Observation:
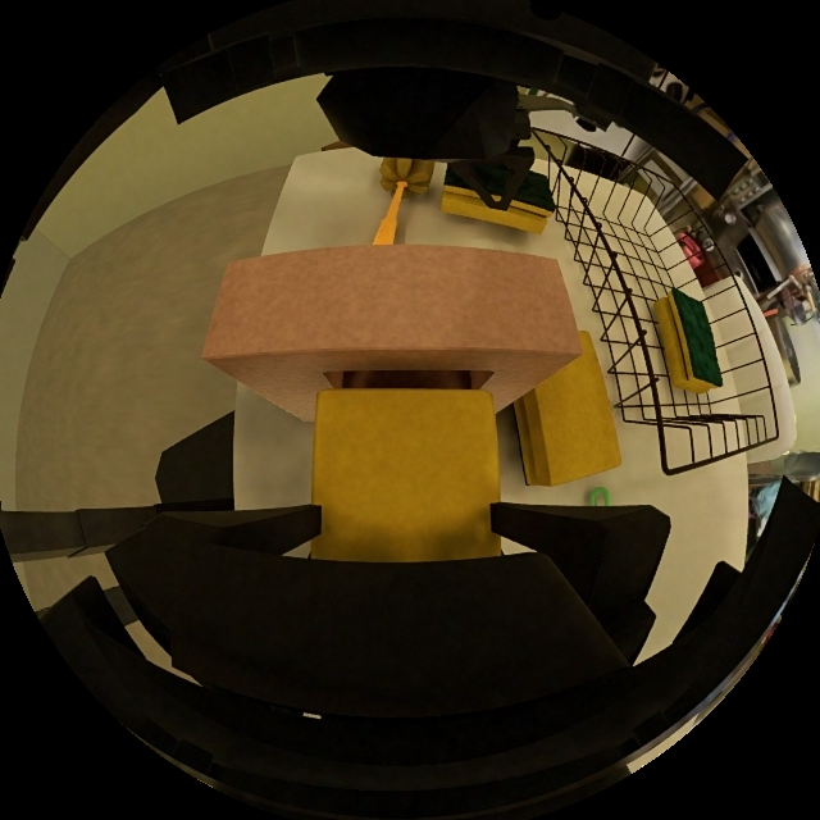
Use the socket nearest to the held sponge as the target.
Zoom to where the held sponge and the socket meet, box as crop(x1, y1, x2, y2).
crop(190, 280, 570, 660)
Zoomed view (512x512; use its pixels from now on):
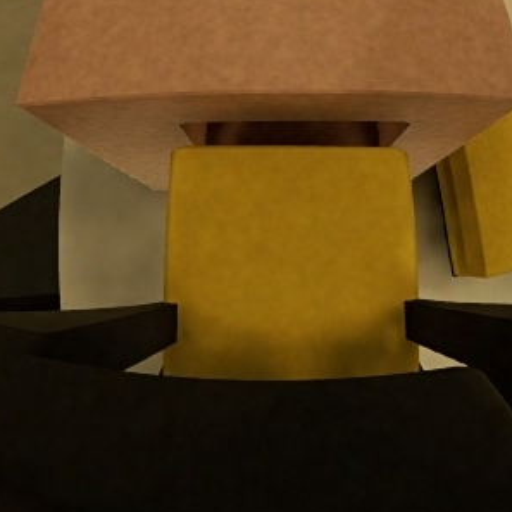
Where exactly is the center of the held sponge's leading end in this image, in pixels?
(289, 165)
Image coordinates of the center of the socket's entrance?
(294, 143)
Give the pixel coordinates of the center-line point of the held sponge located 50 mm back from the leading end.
(290, 332)
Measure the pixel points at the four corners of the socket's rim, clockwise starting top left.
(177, 122), (413, 121), (378, 159), (205, 160)
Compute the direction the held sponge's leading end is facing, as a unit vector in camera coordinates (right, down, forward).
[-0.01, -0.96, 0.29]
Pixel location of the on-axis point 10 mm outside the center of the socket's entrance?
(294, 174)
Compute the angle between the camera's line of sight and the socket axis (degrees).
73°
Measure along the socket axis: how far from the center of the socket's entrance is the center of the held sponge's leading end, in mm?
8 mm
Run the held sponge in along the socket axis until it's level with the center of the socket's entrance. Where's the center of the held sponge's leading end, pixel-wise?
(288, 141)
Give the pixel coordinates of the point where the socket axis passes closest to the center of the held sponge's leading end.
(294, 167)
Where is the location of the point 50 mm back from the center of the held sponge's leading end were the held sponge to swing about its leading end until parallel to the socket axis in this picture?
(291, 331)
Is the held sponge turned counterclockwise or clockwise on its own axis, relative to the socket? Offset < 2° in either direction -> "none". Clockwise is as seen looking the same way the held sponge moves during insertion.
none
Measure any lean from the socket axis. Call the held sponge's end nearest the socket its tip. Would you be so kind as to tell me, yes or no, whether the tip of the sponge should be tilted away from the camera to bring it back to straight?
No
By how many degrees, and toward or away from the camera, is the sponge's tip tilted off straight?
4 degrees, away from the camera.
